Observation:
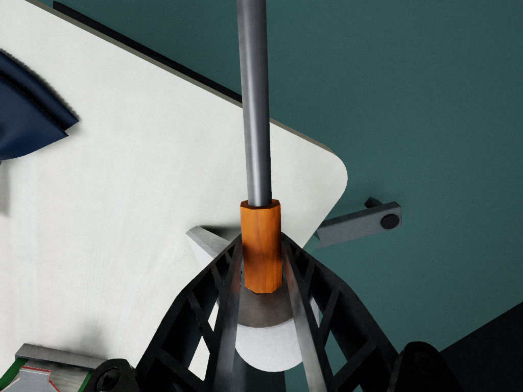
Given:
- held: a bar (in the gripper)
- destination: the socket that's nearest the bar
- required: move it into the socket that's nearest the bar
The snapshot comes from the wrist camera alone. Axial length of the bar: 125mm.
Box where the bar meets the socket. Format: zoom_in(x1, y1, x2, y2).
zoom_in(170, 170, 360, 360)
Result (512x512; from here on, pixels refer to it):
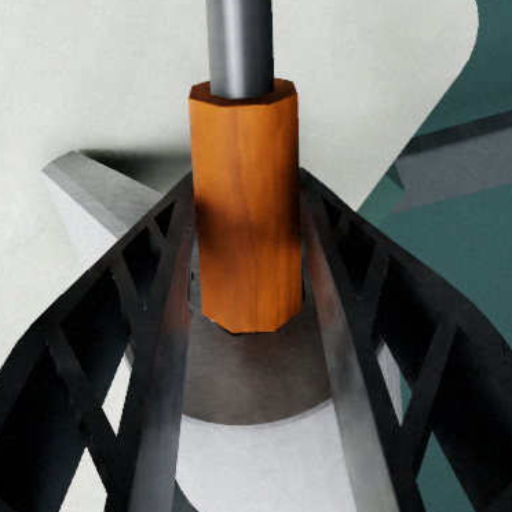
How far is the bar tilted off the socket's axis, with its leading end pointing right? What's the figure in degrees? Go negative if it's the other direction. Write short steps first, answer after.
Leading end at [251, 300]
50 mm back along its center line: [239, 19]
If it were straight, that would be at [191, 53]
The difference has a component of 58.0 px right
At about 6.9 px/mm, that's 58.0 / 6.9 = 8.4 mm
Its rear end leans asin(8.4 / 50) = 10° that way, so its leading end points left
Answer: -10
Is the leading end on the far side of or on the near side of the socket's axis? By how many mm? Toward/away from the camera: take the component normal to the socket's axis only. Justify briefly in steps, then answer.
Leading end at [251, 300], socket at [252, 288]
Gap along the axis ≈ 4.6 mm
Pushed straight in, it lands at [256, 317]
Its miss has a component of 29.1 px to the near side
Scale that way ≈ 4.47 px/mm
Offset = 29.1 / 4.47 = 6.5 mm
Answer: near side, 6.5 mm
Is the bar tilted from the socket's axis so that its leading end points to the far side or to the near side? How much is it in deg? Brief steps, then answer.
If it were straight, the bar would be seen about 40° from end-on
It's seen about 54° from end-on
Its rear end leans 54 - 40 = 14° to the far side, so its leading end points to the near side
Answer: near side, 14°
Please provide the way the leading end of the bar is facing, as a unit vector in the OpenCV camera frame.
[0.04, 0.97, 0.25]
